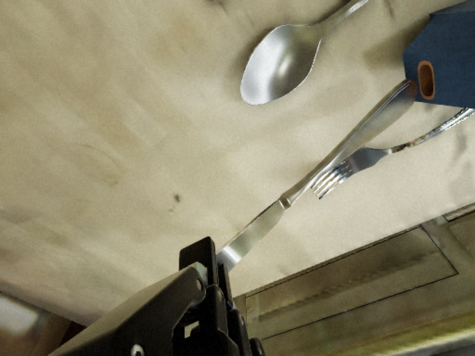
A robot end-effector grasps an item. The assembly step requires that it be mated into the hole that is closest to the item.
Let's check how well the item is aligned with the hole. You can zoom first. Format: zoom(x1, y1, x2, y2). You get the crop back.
zoom(290, 30, 460, 200)
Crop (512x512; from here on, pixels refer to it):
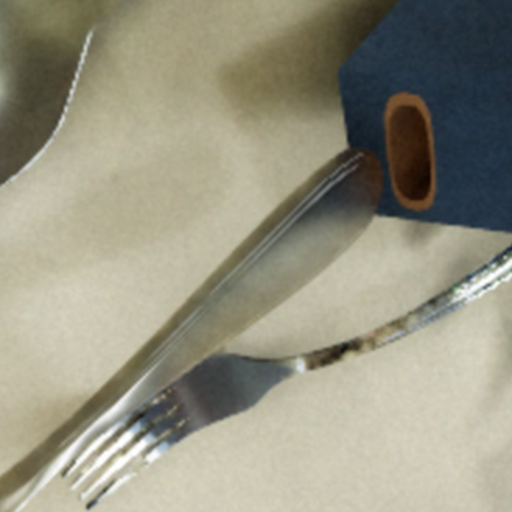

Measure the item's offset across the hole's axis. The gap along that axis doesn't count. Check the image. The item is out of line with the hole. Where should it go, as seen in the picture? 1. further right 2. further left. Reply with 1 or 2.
1

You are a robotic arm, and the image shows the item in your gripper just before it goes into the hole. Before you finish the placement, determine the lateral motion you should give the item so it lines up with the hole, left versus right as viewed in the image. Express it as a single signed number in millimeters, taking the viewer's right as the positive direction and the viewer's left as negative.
+3.0 mm

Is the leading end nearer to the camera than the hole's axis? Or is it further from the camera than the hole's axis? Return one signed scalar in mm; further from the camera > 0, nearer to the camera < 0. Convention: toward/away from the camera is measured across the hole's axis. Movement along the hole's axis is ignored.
4.8
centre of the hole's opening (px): [410, 154]
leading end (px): [374, 173]
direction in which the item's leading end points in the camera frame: [0.75, -0.65, 0.11]
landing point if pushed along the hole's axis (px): [385, 161]
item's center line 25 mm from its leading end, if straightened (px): [306, 252]
